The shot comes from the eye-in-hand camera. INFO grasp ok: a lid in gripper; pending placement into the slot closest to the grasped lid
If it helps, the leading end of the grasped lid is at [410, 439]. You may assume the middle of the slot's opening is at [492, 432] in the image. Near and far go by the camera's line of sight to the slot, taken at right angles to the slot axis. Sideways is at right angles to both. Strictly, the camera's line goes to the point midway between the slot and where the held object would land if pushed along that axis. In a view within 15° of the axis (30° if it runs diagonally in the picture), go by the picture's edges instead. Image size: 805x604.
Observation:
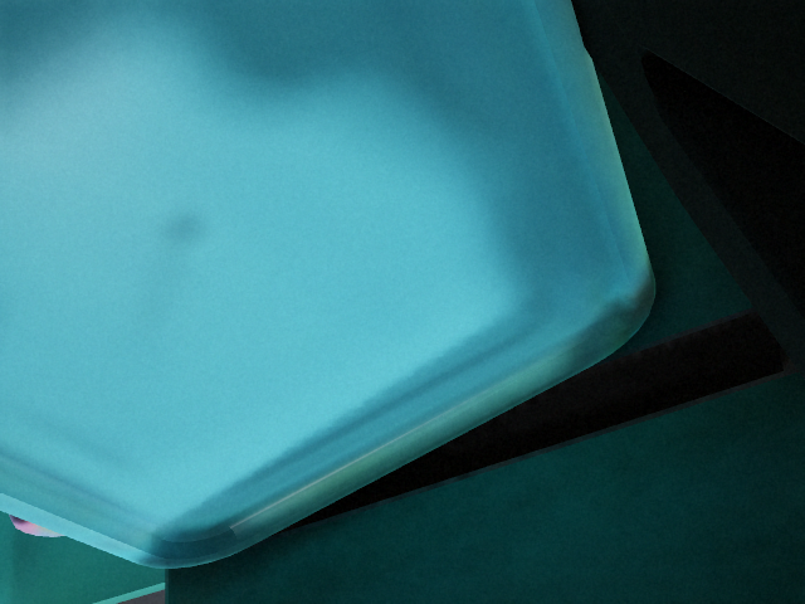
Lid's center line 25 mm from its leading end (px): [326, 359]
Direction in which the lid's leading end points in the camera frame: [0.35, 0.45, 0.82]
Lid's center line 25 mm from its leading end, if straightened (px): [313, 351]
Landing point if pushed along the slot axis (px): [417, 445]

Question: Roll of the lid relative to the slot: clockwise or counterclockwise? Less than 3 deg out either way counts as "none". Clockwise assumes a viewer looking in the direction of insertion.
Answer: Counterclockwise

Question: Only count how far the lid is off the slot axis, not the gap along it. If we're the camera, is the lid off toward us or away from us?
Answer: away from us

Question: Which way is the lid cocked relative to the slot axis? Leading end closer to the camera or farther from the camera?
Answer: Farther
